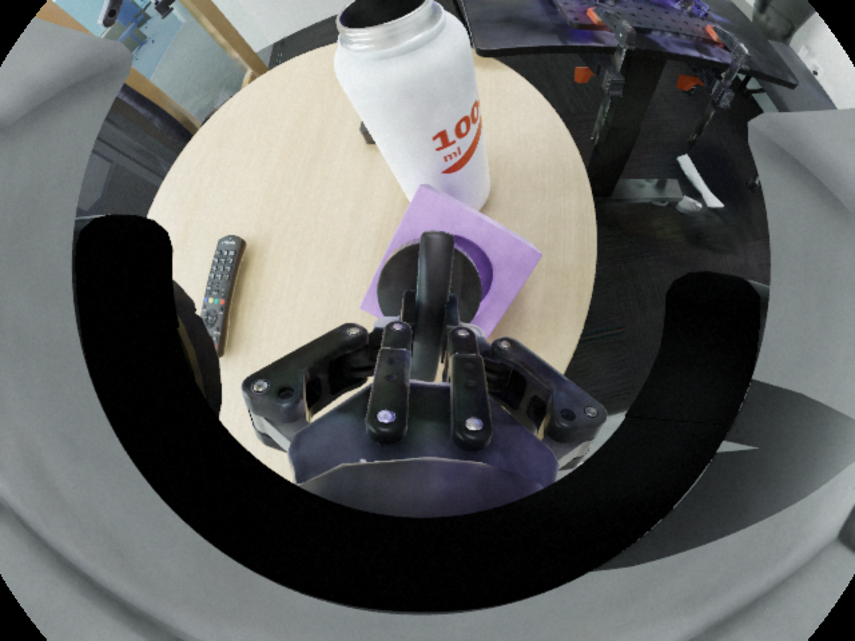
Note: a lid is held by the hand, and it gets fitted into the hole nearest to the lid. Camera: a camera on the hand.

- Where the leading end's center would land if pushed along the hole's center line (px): (431, 278)
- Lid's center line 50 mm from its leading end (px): (429, 312)
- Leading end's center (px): (429, 284)
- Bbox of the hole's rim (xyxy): [399, 234, 494, 324]
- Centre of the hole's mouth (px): (446, 281)

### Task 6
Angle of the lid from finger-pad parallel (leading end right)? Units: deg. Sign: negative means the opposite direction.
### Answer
0

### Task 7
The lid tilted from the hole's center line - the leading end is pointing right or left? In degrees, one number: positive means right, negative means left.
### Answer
-6
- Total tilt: 6 deg
